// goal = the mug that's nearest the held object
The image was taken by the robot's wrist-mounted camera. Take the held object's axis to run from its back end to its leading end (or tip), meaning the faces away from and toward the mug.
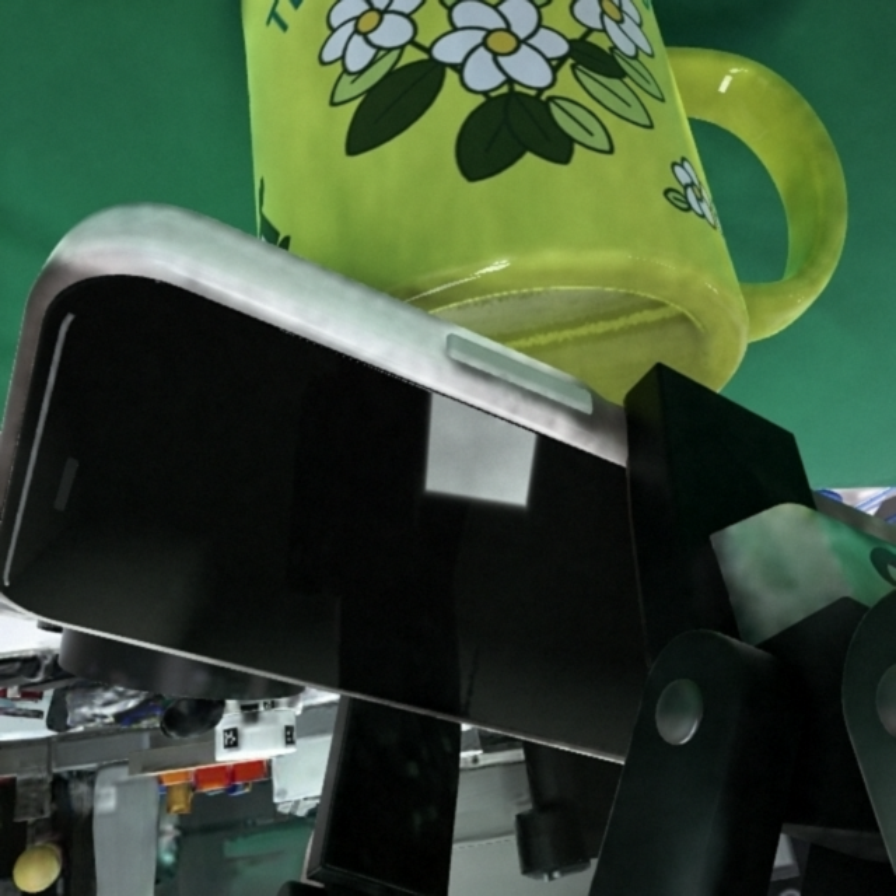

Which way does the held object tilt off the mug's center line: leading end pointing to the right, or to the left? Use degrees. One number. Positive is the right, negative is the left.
+6
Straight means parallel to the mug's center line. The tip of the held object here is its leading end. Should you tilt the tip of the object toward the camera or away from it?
toward
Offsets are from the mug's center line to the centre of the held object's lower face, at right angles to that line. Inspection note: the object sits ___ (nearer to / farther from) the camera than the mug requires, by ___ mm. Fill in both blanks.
Nearer to, 12.9 mm
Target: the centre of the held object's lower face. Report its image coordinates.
(487, 545)
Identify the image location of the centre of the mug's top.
(510, 404)
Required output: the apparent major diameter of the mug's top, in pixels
483 px
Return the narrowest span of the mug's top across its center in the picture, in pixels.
211 px
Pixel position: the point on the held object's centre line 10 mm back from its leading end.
(488, 604)
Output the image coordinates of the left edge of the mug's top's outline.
(282, 444)
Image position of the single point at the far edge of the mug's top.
(519, 482)
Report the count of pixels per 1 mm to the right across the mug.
5.7
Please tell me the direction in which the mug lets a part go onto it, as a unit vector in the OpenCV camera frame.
[-0.13, -0.91, 0.39]
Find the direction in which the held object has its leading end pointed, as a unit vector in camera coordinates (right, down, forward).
[0.02, -0.75, 0.66]
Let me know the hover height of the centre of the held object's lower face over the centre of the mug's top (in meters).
0.0282 m
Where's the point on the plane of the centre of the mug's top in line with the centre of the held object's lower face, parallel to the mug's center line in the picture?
(460, 379)
